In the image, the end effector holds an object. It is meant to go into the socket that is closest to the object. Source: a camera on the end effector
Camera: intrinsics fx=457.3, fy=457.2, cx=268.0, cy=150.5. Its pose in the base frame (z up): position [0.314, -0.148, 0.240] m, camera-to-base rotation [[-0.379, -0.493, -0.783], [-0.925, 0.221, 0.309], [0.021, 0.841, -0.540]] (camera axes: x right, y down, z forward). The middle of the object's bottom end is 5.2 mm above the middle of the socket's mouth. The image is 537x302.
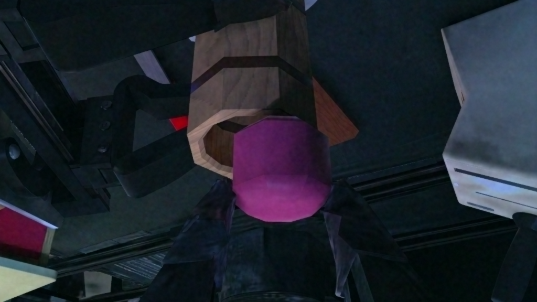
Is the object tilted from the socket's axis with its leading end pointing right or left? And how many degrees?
right, 1°
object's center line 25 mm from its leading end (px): (281, 210)

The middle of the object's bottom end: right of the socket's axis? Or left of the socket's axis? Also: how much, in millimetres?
right, 8 mm

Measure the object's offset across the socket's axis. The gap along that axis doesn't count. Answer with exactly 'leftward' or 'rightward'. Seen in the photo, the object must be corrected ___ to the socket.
leftward

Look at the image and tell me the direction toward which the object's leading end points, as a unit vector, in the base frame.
[0.07, -0.04, -1.00]
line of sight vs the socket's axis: 57°

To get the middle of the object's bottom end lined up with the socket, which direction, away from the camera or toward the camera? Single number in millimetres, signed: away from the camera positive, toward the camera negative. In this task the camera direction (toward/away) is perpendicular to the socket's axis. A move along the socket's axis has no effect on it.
16

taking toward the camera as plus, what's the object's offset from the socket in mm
+16 mm
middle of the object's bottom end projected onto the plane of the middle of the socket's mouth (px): (278, 118)

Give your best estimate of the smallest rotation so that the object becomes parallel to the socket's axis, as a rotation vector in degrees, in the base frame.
[2, 4, 0]
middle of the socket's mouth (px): (253, 147)
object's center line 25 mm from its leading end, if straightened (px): (282, 207)

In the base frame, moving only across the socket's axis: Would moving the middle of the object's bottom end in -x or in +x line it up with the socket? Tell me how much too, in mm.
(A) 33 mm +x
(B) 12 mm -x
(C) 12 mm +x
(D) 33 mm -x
B

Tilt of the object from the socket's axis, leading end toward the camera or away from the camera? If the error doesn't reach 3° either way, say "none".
toward

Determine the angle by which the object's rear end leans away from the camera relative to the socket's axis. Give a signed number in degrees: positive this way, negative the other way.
5
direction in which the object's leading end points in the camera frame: [-0.01, -0.88, 0.47]
